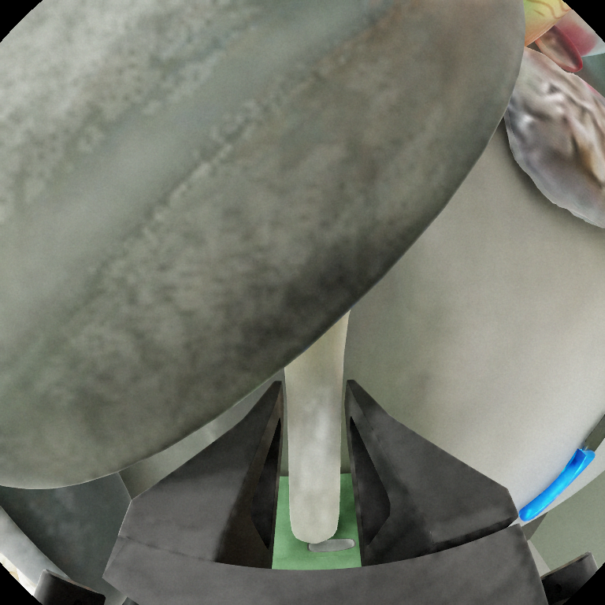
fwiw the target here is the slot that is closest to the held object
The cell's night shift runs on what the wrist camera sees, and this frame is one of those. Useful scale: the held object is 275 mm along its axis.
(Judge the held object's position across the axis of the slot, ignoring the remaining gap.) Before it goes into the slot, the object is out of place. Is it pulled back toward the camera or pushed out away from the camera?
Pushed out

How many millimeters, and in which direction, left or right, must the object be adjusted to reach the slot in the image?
10.2 mm, right

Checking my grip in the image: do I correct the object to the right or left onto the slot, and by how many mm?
Right, 10.2 mm
